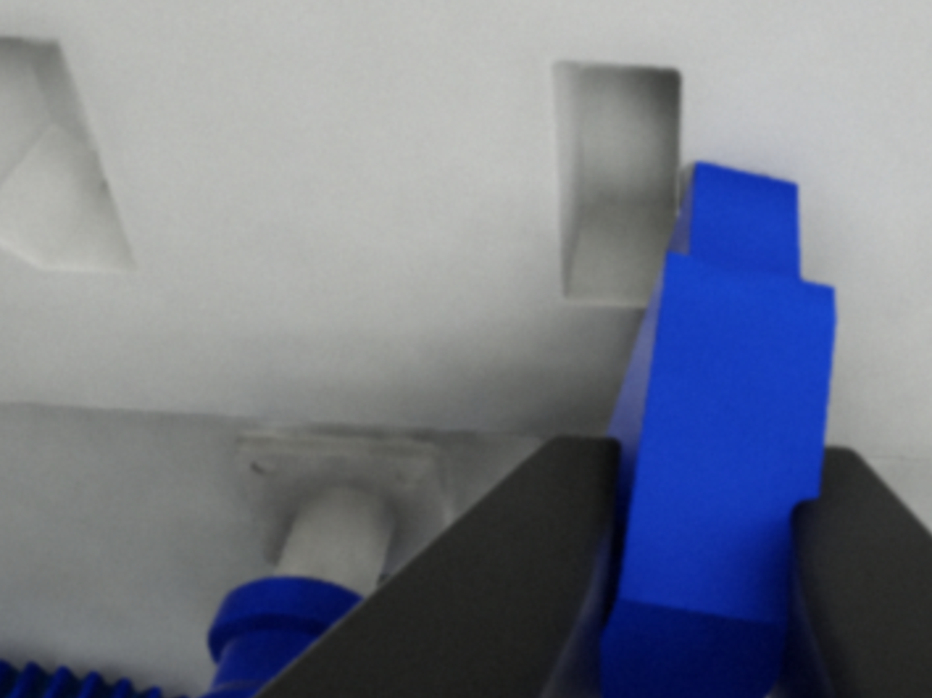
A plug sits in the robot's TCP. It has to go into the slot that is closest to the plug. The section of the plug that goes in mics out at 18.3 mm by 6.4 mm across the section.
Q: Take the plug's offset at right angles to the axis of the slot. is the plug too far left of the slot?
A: no

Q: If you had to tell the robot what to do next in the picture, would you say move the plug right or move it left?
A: I'd say move it left.

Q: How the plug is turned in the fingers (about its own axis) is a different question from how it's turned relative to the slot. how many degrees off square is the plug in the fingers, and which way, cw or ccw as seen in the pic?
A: 12° cw

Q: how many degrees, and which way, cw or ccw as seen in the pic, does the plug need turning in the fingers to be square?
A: 12° ccw

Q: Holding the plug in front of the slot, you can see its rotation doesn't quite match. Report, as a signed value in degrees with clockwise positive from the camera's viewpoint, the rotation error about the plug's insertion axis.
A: +13 degrees

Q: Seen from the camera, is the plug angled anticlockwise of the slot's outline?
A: No

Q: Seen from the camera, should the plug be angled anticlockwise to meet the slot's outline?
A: Yes

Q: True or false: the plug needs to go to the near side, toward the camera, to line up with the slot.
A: True

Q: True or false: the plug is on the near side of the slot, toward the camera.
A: False

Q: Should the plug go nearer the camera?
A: Yes
